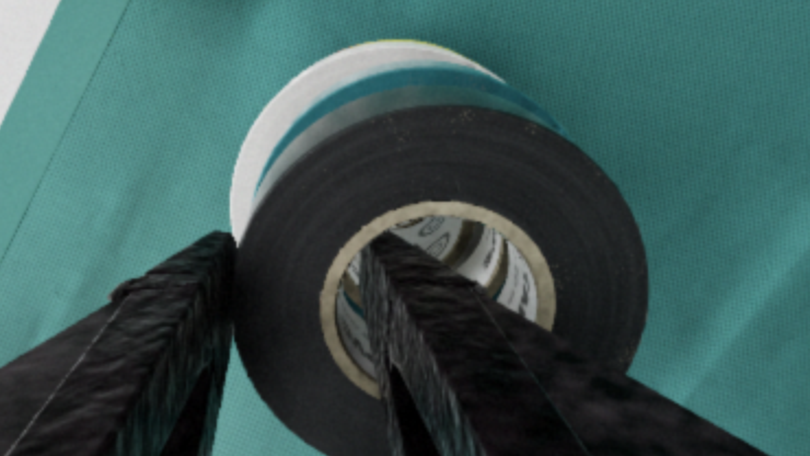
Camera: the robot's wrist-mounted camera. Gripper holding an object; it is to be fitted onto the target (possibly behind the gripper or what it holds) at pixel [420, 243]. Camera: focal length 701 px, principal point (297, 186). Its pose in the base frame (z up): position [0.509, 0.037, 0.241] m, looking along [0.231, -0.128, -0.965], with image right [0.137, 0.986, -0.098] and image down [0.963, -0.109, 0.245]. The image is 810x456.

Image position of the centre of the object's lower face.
(422, 264)
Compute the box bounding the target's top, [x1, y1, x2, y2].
[249, 67, 601, 400]
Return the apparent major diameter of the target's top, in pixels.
353 px
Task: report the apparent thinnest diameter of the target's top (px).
332 px
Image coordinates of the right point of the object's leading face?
(605, 225)
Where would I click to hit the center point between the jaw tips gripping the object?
(298, 247)
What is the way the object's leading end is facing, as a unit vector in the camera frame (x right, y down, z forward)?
[0.05, -0.30, 0.95]
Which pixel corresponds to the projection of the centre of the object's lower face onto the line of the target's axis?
(424, 263)
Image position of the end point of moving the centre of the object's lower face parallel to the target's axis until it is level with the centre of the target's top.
(417, 243)
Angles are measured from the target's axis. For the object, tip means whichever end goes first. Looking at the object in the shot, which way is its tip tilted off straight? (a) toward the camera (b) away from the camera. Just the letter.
a
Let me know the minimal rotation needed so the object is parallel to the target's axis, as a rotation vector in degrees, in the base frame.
[3, -3, 0]
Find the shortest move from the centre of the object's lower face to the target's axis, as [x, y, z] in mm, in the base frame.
[0.0, 0.5, 0.0]
